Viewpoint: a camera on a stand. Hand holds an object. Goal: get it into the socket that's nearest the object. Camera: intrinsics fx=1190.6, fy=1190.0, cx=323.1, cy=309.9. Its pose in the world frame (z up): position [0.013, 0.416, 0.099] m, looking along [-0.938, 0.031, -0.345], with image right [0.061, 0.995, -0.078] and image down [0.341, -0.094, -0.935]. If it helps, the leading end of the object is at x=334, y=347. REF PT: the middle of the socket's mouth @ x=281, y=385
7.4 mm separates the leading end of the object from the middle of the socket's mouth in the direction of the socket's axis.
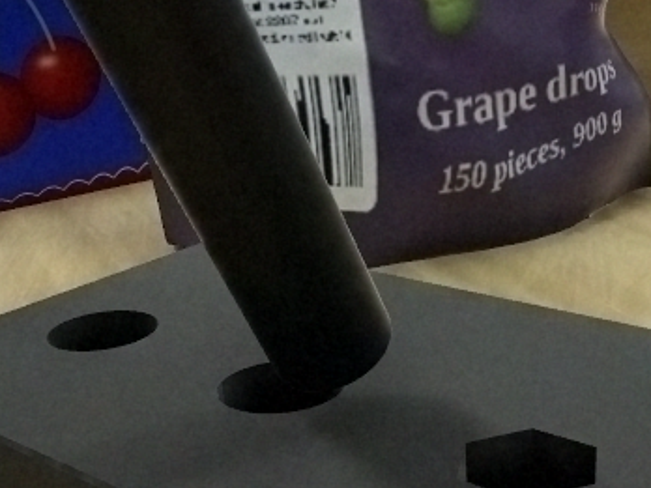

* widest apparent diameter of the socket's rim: 130 px
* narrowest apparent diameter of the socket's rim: 52 px
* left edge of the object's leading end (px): x=275, y=366
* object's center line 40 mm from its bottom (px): x=191, y=71
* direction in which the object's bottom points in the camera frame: [0.35, 0.69, 0.63]
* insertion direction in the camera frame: [0.08, 0.94, 0.35]
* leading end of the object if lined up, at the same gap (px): x=275, y=331
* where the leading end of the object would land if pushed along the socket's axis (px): x=338, y=404

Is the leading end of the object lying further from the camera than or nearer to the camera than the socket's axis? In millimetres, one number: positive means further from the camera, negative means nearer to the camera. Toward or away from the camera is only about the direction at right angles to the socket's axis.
-7.2

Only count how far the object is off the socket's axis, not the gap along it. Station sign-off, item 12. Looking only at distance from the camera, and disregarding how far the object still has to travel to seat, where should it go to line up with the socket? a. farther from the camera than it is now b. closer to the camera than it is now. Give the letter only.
a

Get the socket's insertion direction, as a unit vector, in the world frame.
[0.00, 0.00, -1.00]

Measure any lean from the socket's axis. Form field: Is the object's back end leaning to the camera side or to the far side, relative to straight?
The back end leans 20° to the camera side.

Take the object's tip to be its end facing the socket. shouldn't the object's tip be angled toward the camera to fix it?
yes

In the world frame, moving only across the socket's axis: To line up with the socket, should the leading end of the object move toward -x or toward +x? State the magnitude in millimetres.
-x, 7.3 mm

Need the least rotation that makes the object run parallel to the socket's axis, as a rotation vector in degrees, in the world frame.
[-18, -20, 0]

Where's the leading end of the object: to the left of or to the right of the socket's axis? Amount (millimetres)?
right, 6.9 mm

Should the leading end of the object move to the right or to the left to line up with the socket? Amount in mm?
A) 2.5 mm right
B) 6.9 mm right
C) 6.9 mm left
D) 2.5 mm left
C

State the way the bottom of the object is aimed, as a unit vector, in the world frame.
[-0.33, 0.31, -0.89]

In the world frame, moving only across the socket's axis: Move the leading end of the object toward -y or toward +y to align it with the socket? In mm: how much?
-y, 6.8 mm

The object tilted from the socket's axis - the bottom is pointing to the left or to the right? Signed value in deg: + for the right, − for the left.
18

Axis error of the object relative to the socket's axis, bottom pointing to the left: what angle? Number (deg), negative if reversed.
-18
